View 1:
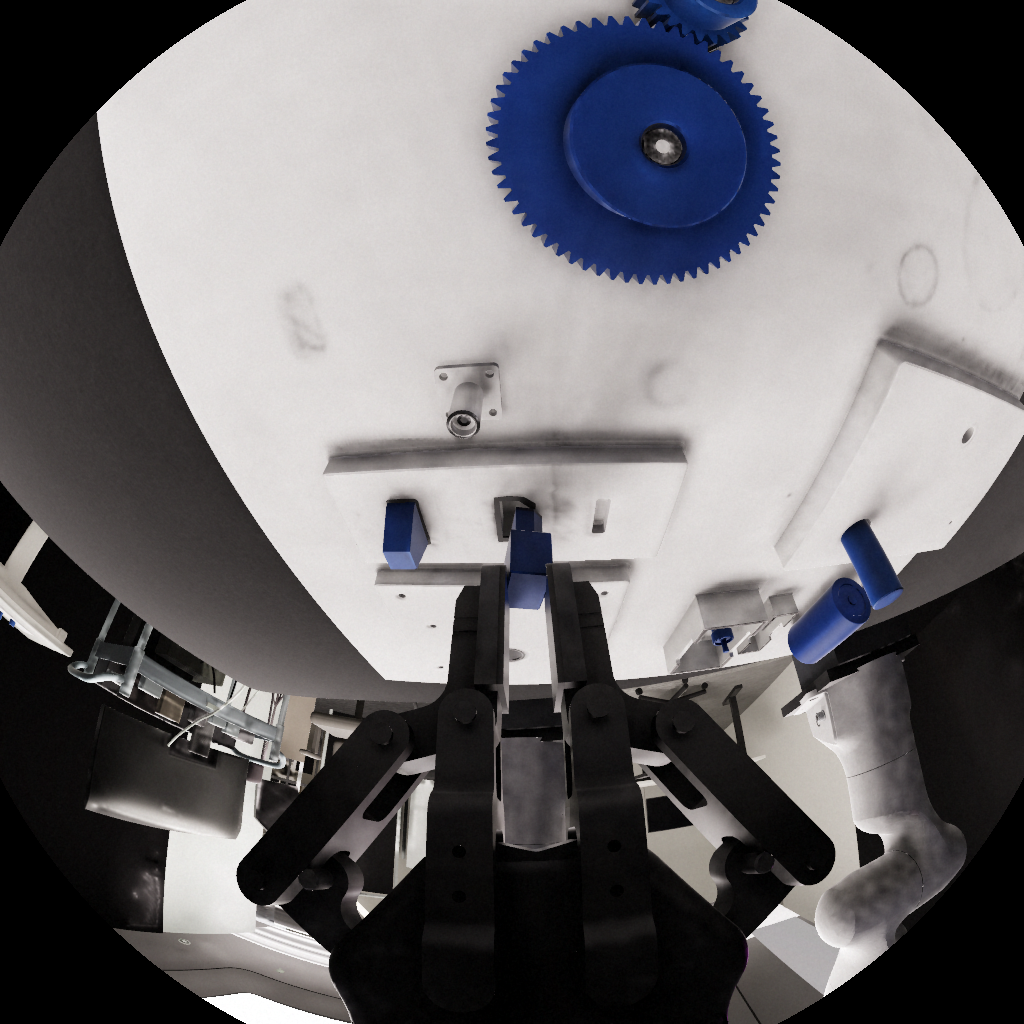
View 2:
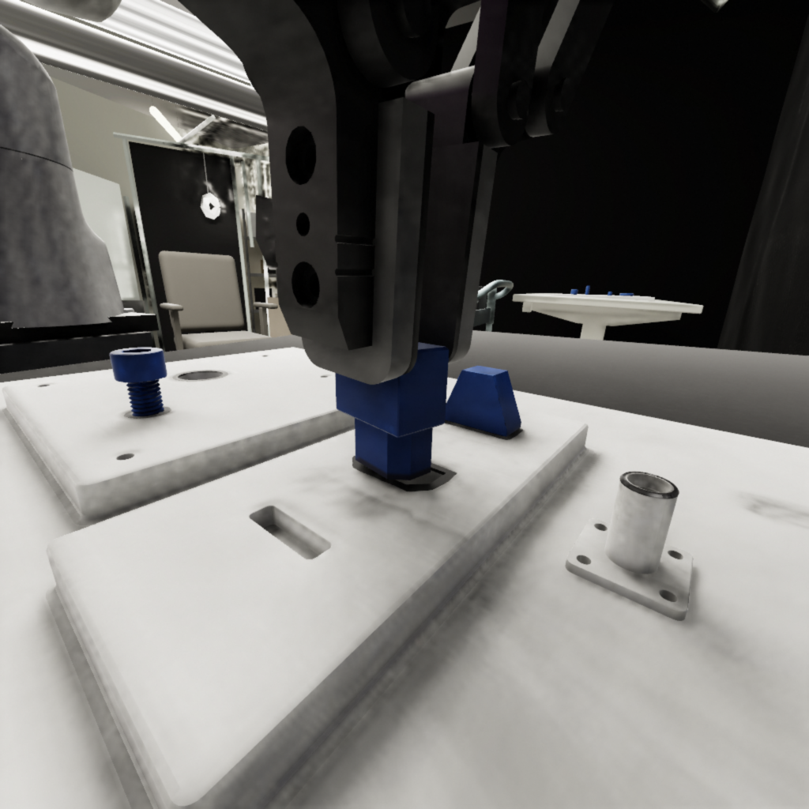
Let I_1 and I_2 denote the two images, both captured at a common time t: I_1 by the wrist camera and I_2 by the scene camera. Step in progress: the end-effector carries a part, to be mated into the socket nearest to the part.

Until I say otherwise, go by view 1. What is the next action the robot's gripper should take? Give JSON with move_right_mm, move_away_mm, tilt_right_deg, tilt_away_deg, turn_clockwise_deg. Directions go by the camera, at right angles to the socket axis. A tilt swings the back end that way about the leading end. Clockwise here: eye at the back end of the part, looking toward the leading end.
{"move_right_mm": -3.3, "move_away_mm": -0.6, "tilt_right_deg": 0, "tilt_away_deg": -1, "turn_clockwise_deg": 0}
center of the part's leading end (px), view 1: [525, 525]
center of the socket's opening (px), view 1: [515, 520]
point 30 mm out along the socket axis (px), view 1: [515, 598]
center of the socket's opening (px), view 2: [399, 467]
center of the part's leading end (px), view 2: [387, 463]
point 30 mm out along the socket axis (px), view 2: [402, 329]
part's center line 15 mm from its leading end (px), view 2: [388, 395]
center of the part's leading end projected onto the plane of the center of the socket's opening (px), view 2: [387, 471]
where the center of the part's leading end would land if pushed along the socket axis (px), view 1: [525, 521]
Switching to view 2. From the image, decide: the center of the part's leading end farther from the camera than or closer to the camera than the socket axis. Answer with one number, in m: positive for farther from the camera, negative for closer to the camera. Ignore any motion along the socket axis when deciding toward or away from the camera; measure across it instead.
-0.0021
